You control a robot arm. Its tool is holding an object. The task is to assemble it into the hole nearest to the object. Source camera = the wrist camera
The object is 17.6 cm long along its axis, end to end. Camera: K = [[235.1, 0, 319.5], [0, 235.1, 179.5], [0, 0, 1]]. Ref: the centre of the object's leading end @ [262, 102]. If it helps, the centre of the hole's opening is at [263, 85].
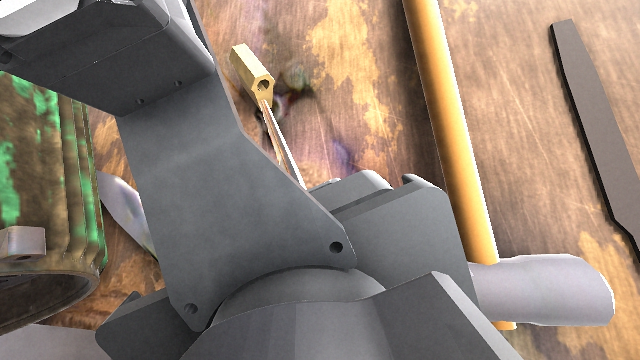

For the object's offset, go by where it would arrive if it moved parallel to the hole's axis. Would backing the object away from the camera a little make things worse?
No
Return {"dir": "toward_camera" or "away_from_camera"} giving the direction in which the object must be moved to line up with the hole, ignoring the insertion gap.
{"dir": "away_from_camera"}
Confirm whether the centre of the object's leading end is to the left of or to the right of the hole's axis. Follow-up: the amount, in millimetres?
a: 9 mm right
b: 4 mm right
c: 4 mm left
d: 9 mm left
d
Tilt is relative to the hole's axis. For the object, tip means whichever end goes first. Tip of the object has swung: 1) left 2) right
2
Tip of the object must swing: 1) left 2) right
1
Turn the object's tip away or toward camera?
away
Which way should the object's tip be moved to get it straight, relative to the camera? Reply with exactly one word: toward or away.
away
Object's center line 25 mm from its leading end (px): [272, 128]
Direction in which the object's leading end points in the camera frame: [-0.38, -0.89, 0.26]
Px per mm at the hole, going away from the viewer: 0.9
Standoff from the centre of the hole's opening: 17 mm
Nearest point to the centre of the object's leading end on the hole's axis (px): [273, 98]
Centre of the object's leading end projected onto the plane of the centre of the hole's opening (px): [253, 88]
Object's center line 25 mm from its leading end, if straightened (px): [278, 123]
